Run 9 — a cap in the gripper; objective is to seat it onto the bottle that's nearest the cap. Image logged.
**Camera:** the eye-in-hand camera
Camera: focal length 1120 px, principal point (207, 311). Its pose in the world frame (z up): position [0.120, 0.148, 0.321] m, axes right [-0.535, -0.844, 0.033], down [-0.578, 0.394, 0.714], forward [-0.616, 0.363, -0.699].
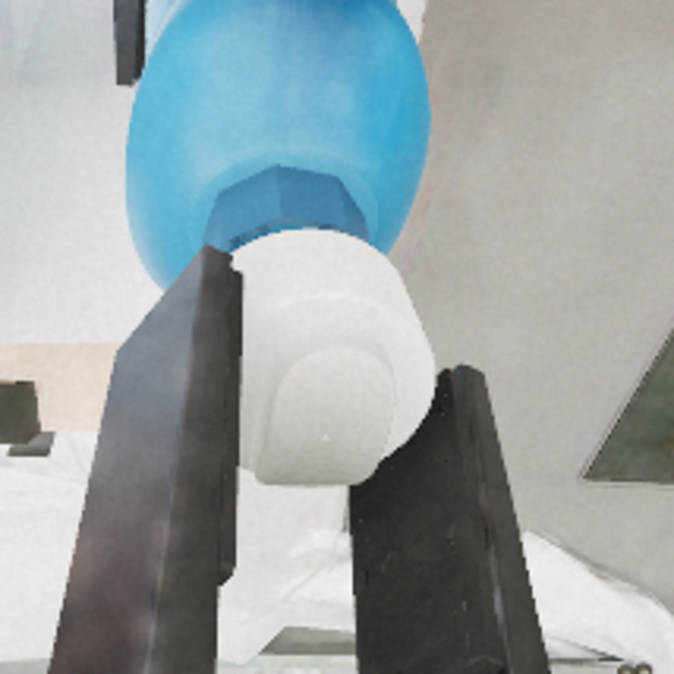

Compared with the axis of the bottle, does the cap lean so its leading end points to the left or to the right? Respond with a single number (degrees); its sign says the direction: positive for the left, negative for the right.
3
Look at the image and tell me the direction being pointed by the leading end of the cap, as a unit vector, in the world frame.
[-0.13, 0.12, -0.98]
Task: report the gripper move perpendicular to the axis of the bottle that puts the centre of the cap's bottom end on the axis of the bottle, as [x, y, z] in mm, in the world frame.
[-4.9, 2.9, 0.0]
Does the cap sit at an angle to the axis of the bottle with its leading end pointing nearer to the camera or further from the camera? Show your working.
Leading end at (299, 323)
20 mm back along its center line: (319, 414)
If it were straight, that would be at (312, 433)
The difference has a component of 16.3 px nearer to the camera
At about 4.8 px/mm, that's 16.3 / 4.8 = 3.4 mm
Its tail end leans asin(3.4 / 20) = 10° that way, so its leading end points further from the camera
So: further
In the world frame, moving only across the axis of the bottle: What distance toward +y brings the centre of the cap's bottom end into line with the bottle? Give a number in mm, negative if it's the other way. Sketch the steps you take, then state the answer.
Move to the right ≈ -0.6 mm, along [-0.41, -0.91, 0.00]
Move further from the camera ≈ 5.7 mm, along [-0.91, 0.41, 0.00]
y: -0.6 × -0.91 + 5.7 × 0.41 = 2.9 mm
So: 2.9
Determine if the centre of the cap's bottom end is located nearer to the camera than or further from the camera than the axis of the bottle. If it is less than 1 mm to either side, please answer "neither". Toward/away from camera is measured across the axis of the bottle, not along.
nearer
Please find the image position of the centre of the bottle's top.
(289, 280)
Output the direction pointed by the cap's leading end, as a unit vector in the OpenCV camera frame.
[-0.07, -0.58, 0.81]
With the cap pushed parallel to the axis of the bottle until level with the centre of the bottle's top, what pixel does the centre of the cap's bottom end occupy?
(290, 253)
